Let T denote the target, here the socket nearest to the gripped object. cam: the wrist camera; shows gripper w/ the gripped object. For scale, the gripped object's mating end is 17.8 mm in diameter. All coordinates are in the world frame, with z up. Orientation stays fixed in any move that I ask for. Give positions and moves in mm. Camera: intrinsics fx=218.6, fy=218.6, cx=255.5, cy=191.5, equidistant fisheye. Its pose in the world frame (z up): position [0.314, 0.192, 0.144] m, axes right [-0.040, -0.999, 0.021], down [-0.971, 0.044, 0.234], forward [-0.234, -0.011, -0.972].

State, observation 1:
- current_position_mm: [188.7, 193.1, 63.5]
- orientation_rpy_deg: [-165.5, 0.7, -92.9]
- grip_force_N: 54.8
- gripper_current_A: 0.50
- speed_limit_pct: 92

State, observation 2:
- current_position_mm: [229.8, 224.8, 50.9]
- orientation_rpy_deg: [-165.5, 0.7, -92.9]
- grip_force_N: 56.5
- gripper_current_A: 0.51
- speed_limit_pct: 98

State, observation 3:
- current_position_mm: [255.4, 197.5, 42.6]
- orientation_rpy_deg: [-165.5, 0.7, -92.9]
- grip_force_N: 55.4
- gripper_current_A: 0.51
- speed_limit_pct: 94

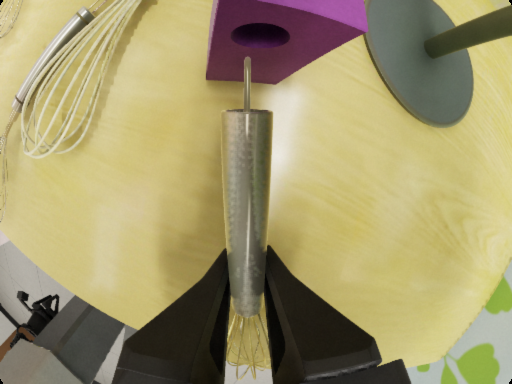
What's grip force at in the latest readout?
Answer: 55.4 N

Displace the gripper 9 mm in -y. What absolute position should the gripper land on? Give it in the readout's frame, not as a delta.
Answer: [255.4, 188.5, 42.6]

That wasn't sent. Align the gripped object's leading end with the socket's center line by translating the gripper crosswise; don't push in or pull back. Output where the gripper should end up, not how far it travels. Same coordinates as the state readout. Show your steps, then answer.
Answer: Now at [255.4, 197.5, 42.6]
Move by [-0.3, -4.0, -3.0]
x: 255.4 - 0.3 = 255.1
y: 197.5 - 4.0 = 193.5
z: 42.6 - 3.0 = 39.6
So: [255.1, 193.5, 39.6]
